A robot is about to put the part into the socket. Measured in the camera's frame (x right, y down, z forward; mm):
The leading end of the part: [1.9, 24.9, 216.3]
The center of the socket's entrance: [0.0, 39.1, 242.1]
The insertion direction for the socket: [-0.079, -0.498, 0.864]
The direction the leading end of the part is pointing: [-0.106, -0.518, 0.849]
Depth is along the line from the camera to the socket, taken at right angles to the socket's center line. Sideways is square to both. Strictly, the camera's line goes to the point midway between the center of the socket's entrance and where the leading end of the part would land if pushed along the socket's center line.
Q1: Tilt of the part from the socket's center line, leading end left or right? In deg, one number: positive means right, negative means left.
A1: -1
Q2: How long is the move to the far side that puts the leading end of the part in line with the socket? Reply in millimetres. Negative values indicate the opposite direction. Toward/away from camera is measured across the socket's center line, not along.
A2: 25.0
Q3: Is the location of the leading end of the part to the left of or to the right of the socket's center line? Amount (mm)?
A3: 3.4 mm right
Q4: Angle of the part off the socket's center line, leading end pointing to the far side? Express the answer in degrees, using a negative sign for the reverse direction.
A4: -2
